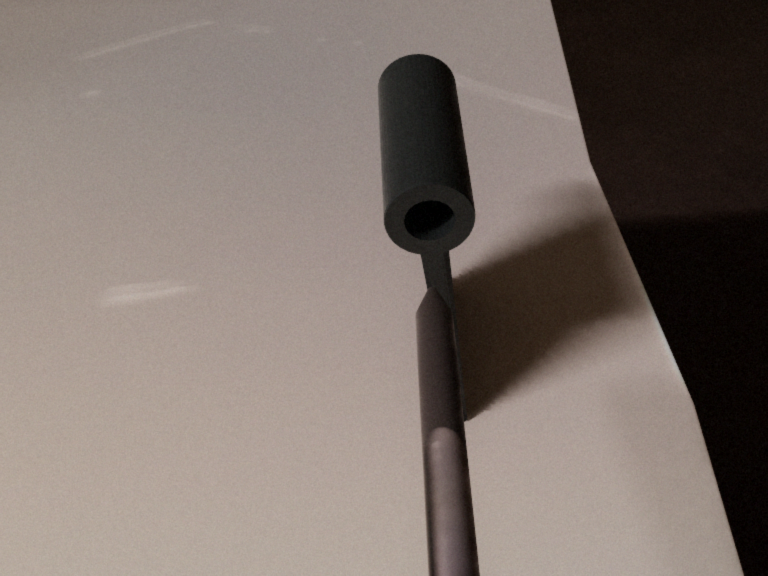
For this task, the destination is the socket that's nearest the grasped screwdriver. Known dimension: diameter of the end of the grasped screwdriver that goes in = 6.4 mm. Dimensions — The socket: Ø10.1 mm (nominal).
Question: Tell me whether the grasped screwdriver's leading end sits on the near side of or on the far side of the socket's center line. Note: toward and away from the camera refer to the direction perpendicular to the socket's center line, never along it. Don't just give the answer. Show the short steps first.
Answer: Leading end at (432, 290), socket at (429, 220)
Gap along the axis ≈ 24.5 mm
Pushed straight in, it lands at (424, 205)
Its miss has a component of 16.2 px to the near side
Scale that way ≈ 3.96 px/mm
Offset = 16.2 / 3.96 = 4.1 mm
Answer: Near side
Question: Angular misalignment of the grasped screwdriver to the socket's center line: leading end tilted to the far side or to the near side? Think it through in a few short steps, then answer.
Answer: Leading end at (432, 290)
50 mm back along its center line: (448, 497)
If it were straight, that would be at (454, 530)
The difference has a component of 30.0 px to the near side
At about 4.15 px/mm, that's 30.0 / 4.15 = 7.2 mm
Its rear end leans asin(7.2 / 50) = 8° that way, so its leading end points to the far side
Answer: Far side
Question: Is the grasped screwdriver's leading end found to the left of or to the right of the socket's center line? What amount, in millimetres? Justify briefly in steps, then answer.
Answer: Leading end at (432, 290), socket at (429, 220)
Gap along the axis ≈ 24.5 mm
Pushed straight in, it lands at (424, 205)
Its miss has a component of 4.2 px left
Scale that way ≈ 5.08 px/mm
Offset = 4.2 / 5.08 = 0.8 mm
Answer: Left, 0.8 mm
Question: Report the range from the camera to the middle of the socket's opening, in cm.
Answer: 20.2 cm
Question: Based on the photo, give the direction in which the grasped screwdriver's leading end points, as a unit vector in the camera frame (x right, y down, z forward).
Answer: [-0.01, -0.57, 0.82]
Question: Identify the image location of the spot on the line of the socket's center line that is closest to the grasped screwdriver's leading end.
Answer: (438, 306)
